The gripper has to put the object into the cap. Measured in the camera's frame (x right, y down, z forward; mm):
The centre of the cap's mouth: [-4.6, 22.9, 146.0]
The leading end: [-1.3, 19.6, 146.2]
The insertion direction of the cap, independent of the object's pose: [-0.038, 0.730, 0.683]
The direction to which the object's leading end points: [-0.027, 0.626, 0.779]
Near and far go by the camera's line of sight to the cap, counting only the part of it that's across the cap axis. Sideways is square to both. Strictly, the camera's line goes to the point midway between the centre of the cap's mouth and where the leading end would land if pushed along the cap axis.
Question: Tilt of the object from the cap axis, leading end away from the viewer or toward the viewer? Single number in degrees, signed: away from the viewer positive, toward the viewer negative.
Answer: 8

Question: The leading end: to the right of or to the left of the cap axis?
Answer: right

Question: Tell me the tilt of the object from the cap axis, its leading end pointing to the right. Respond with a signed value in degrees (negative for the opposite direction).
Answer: 0

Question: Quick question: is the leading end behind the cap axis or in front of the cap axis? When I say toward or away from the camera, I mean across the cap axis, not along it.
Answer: behind
